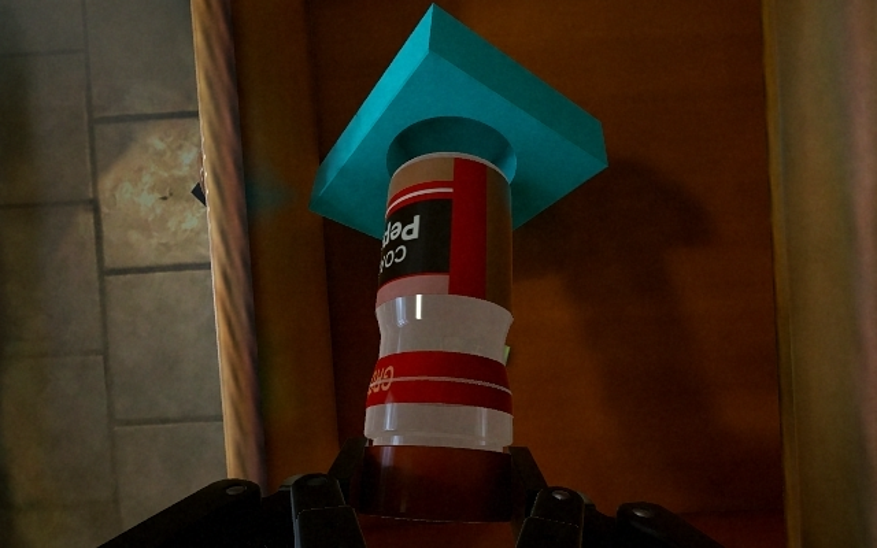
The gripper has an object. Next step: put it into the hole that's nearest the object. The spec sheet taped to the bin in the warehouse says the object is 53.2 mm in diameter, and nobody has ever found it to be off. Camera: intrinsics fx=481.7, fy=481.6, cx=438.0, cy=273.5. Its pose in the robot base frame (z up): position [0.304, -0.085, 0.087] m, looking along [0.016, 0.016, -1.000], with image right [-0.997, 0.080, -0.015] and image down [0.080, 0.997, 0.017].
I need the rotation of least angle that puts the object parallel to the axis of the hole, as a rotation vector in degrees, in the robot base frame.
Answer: [7, -1, 0]
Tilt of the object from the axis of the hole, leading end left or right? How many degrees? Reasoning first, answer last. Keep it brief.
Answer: Leading end at [450, 186]
50 mm back along its center line: [445, 291]
If it were straight, that would be at [444, 285]
The difference has a component of 1.1 px right
At about 2.55 px/mm, that's 1.1 / 2.55 = 0.4 mm
Its tail end leans asin(0.4 / 50) = 0° that way
Final answer: 0 deg
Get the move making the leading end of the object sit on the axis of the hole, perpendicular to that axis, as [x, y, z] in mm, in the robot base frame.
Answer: [-0.1, -1.7, 2.7]
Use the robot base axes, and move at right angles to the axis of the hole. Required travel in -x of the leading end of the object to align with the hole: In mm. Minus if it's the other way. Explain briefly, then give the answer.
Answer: Move right ≈ -0.1 mm, along [-0.99, 0.14, 0.00]
Move away from the camera ≈ -3.2 mm, along [0.07, 0.52, -0.85]
x: -0.1 × -0.99 + -3.2 × 0.07 = -0.1 mm
Final answer: +0.1
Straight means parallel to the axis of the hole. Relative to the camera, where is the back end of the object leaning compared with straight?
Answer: Away from the camera
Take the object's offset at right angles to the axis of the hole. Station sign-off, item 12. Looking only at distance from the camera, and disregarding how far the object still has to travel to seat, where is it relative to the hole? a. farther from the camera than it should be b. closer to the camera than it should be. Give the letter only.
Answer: a
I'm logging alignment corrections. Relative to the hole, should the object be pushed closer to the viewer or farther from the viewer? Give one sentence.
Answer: It should be pushed closer to the viewer.
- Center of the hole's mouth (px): [450, 167]
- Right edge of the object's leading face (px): [507, 189]
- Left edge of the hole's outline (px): [386, 163]
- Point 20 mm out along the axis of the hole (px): [448, 202]
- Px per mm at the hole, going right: 2.3
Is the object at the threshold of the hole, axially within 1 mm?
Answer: No
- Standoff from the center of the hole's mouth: 8.2 mm
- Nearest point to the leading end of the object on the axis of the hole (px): [450, 181]
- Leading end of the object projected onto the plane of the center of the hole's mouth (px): [450, 172]
